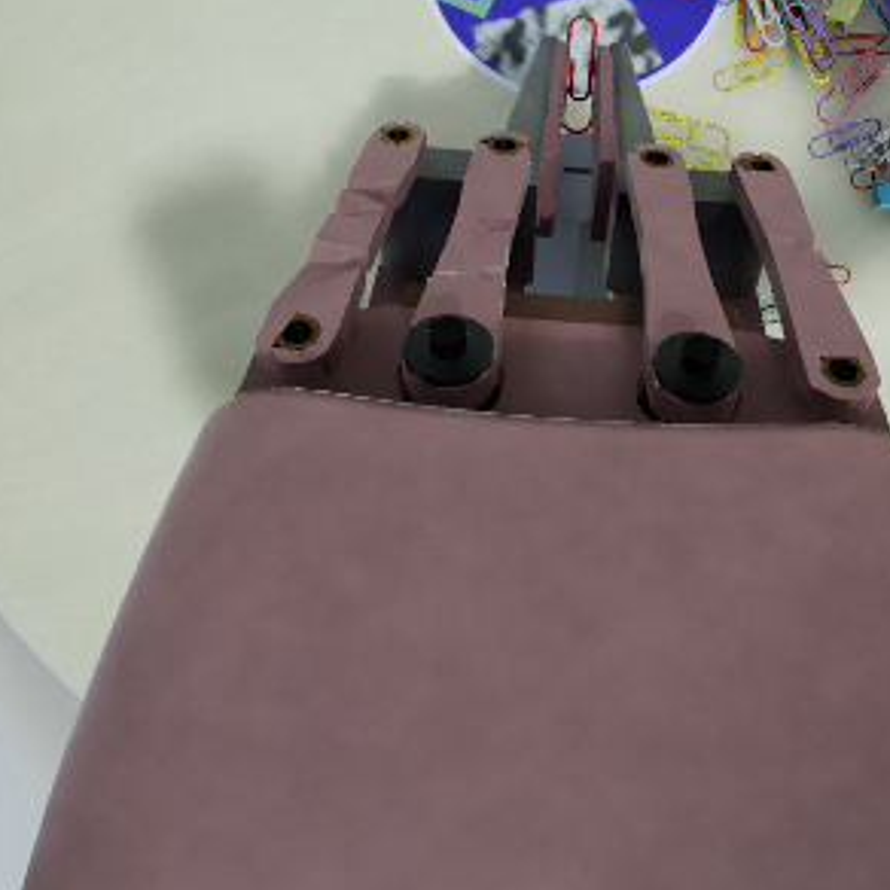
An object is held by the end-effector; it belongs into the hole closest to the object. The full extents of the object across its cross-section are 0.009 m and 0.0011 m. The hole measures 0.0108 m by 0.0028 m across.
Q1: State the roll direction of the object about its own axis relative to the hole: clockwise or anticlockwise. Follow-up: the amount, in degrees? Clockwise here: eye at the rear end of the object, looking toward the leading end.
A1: Can't tell exactly from this view: somewhere between 12° clockwise and 29° anticlockwise. I'd look again from closer, or from another side.
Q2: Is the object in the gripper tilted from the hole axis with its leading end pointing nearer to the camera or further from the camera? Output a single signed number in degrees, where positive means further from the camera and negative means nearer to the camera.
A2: 0
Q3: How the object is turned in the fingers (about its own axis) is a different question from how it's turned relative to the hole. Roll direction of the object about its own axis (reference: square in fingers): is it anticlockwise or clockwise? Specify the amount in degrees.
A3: Unclear from this view: somewhere between 17° clockwise and 24° anticlockwise. I'd look again from closer, or from another side.
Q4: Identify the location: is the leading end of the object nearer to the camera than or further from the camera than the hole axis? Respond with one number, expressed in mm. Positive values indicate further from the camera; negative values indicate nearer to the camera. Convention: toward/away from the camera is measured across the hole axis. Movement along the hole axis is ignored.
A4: 1.6
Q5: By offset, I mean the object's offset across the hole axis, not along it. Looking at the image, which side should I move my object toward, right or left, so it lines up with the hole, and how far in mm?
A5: Right, 2.8 mm
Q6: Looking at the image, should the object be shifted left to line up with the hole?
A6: No
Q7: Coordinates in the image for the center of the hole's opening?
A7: (582, 170)
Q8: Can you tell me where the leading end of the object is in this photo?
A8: (575, 133)
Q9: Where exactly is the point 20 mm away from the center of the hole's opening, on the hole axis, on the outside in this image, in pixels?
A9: (589, 105)
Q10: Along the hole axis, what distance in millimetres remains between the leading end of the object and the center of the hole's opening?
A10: 10.5 mm
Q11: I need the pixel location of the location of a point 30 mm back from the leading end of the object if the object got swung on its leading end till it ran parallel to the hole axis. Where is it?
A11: (586, 28)
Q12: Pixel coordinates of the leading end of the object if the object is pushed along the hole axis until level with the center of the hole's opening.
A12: (572, 166)
